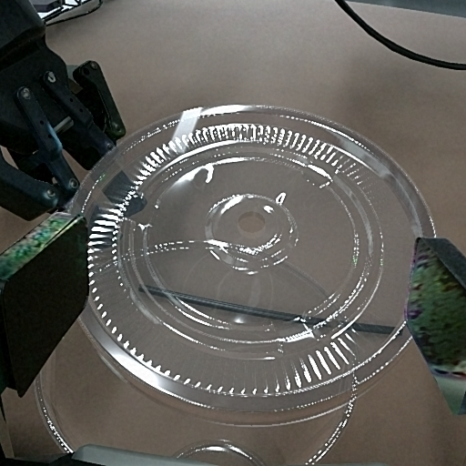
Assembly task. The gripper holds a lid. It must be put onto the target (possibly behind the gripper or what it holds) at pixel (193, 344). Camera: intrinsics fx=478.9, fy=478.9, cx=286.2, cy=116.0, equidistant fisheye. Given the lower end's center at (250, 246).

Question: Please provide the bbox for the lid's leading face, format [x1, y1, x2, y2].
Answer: [69, 128, 428, 426]
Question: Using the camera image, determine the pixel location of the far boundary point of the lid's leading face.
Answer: (241, 127)
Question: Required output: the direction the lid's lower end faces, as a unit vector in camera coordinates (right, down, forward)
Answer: [-0.08, 0.77, 0.63]
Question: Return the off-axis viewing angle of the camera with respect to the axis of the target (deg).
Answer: 35
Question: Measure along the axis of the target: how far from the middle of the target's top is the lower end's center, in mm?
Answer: 26.0 mm
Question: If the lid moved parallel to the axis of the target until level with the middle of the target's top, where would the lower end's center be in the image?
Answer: (249, 306)
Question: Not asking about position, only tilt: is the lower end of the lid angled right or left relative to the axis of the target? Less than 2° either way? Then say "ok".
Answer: ok
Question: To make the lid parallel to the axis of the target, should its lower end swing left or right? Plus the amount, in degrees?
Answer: 0°
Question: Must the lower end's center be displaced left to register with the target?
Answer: Yes
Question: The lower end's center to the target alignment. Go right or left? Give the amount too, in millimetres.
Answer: 17.5 mm left
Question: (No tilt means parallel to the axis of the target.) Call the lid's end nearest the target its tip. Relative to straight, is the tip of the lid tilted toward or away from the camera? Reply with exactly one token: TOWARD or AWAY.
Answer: AWAY
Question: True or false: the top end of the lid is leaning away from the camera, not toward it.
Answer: False
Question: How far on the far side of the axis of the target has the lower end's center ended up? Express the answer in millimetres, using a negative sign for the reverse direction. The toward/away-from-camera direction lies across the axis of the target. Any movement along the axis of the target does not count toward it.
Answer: 14.0
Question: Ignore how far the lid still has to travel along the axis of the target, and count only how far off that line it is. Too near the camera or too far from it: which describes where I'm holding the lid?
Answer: Too far from it.
